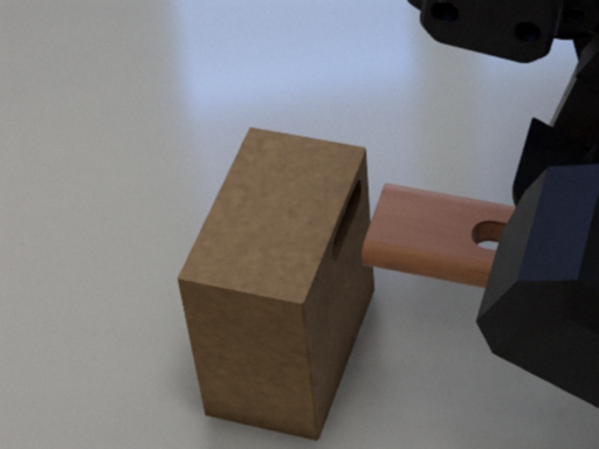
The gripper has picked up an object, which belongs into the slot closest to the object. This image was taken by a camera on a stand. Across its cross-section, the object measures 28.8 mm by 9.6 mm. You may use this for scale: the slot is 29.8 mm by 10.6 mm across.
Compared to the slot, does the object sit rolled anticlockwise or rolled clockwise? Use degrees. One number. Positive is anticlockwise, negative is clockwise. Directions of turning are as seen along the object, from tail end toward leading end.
+2
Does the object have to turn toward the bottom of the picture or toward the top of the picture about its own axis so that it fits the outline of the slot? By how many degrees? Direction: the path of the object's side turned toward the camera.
up, 2°
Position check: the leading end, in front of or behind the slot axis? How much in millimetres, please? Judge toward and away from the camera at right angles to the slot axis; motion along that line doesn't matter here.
in front, 6.5 mm
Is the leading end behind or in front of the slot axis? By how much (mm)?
in front, 6.5 mm
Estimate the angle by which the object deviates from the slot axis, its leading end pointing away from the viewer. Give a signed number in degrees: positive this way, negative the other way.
-1
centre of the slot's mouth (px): (347, 220)
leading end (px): (374, 223)
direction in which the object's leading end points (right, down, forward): [-0.95, -0.18, 0.25]
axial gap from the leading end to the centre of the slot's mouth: 9.9 mm
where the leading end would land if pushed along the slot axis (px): (342, 217)
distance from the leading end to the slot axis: 6.5 mm
